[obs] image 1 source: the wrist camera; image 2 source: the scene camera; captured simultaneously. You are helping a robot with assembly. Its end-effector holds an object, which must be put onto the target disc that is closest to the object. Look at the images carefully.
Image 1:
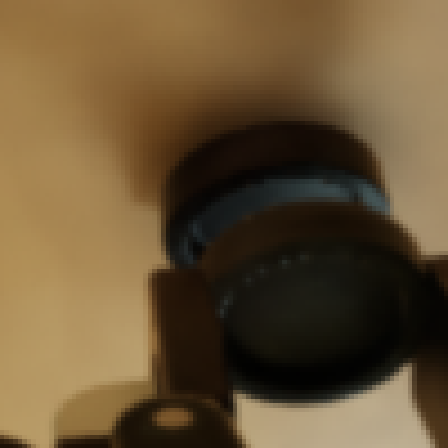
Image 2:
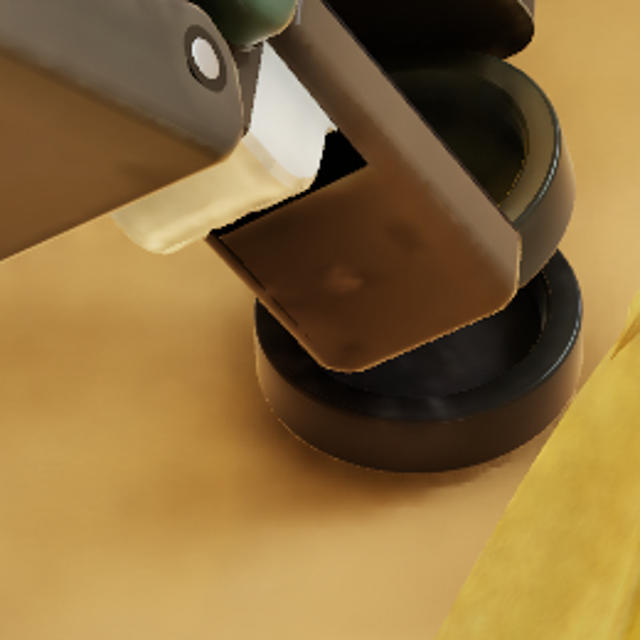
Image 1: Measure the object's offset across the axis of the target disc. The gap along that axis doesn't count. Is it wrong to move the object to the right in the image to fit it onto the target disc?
Yes
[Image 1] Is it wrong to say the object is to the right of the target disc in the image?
No
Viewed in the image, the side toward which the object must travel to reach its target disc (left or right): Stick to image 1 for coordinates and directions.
Left
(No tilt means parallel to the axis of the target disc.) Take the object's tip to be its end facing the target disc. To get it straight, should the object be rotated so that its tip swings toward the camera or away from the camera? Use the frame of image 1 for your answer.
Toward the camera
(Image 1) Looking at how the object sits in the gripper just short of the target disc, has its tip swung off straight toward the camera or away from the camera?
Its tip has swung 13° away from the camera.
